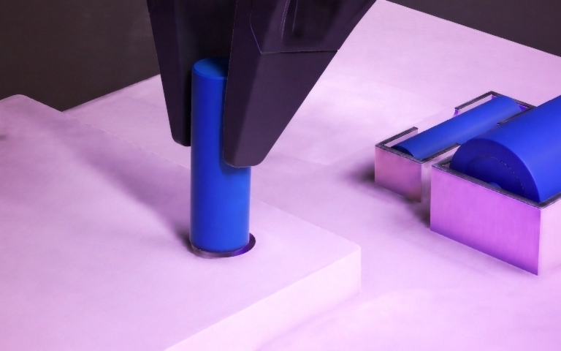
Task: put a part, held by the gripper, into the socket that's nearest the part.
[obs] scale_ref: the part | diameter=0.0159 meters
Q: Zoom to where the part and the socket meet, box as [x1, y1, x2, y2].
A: [30, 51, 330, 351]
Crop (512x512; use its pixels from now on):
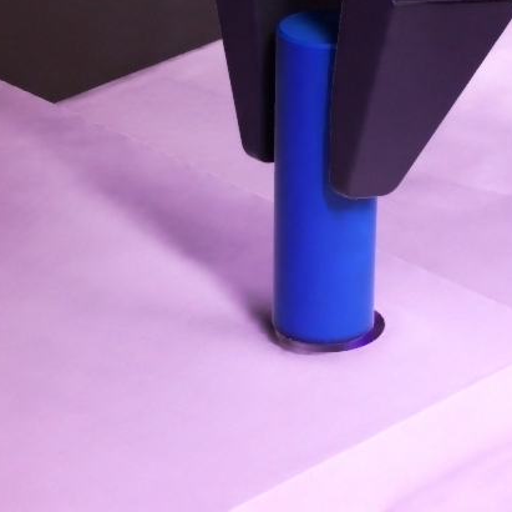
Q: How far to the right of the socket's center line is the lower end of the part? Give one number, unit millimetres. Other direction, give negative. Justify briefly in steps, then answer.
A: Leading end at (322, 324), socket at (329, 325)
Gap along the axis ≈ 1.8 mm
Pushed straight in, it lands at (323, 335)
Its miss has a component of 6.6 px to the left
Scale that way ≈ 6.38 px/mm
Offset = 6.6 / 6.38 = 1.0 mm
Answer: -1.0
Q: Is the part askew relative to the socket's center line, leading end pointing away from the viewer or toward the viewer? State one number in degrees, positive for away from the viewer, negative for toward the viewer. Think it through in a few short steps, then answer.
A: Leading end at (322, 324)
30 mm back along its center line: (326, 147)
If it were straight, that would be at (316, 150)
The difference has a component of 3.5 px away from the viewer
At about 2.79 px/mm, that's 3.5 / 2.79 = 1.3 mm
Its rear end leans asin(1.3 / 30) = 2° that way, so its leading end points toward the viewer
Answer: -2
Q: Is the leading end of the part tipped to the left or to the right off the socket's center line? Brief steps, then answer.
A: Leading end at (322, 324)
30 mm back along its center line: (326, 147)
If it were straight, that would be at (316, 150)
The difference has a component of 10.5 px to the right
At about 6.58 px/mm, that's 10.5 / 6.58 = 1.6 mm
Its rear end leans asin(1.6 / 30) = 3° that way, so its leading end points to the left
Answer: left
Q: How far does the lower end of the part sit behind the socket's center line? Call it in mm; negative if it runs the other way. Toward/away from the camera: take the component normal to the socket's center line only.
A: -3.2
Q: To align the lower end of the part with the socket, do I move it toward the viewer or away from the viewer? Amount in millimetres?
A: 3.2 mm away
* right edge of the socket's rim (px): (384, 323)
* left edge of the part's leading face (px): (272, 324)
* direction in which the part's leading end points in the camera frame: [-0.03, 0.91, 0.40]
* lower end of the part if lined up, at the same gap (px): (329, 314)
